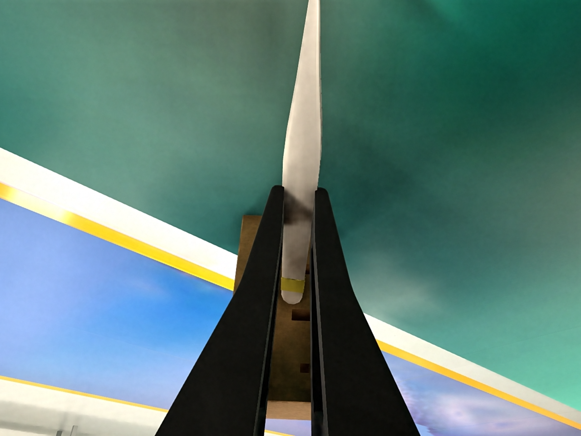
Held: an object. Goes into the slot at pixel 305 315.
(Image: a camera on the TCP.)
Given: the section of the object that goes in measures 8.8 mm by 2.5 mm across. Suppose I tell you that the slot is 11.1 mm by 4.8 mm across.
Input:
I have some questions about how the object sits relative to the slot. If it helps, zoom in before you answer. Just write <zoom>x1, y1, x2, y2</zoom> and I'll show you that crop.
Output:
<zoom>240, 240, 340, 340</zoom>
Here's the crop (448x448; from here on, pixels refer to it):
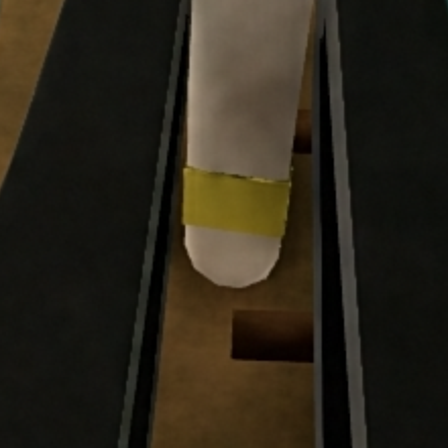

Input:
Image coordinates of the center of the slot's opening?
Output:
(294, 336)

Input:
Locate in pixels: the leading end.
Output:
(230, 276)

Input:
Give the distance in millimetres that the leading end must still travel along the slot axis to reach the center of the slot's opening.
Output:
1.8 mm

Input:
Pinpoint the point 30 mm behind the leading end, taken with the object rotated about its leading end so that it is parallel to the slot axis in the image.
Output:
(235, 109)

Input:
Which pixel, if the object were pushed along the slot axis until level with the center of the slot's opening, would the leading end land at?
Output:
(230, 284)

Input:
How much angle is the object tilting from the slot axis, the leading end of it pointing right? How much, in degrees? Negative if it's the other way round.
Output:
-1

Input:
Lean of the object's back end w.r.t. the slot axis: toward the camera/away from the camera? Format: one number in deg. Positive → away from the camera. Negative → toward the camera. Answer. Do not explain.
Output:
4

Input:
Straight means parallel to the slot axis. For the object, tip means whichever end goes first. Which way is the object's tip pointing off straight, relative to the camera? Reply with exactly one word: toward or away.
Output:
toward

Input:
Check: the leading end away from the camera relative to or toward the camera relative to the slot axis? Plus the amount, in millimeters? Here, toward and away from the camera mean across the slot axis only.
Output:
away, 4.6 mm

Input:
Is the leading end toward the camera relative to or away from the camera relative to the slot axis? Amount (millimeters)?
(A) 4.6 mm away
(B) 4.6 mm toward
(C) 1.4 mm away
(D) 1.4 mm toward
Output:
A

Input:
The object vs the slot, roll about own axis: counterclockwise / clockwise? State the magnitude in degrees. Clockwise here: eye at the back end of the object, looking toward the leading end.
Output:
clockwise, 6°

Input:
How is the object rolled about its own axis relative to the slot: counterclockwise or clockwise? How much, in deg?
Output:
clockwise, 6°
